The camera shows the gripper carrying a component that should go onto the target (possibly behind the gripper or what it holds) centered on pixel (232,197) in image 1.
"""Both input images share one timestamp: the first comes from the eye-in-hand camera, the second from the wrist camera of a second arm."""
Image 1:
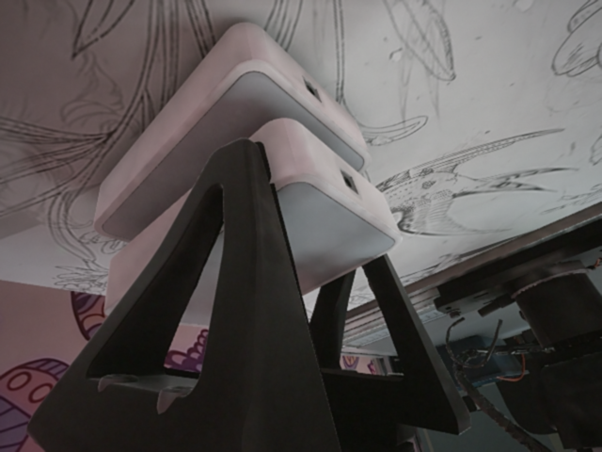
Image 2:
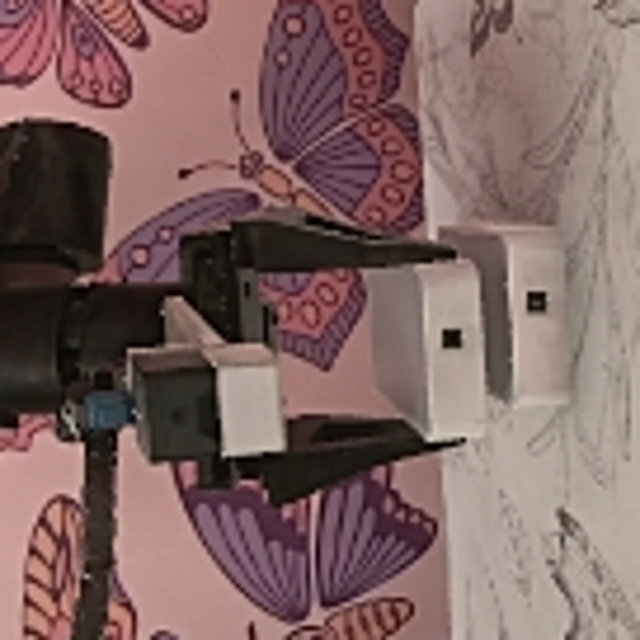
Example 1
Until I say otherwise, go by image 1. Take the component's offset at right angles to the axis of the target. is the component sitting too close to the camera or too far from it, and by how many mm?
too far from the camera, 9.8 mm

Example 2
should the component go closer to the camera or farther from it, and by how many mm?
closer to the camera, 9.8 mm

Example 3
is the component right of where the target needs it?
yes

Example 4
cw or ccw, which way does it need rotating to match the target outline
ccw
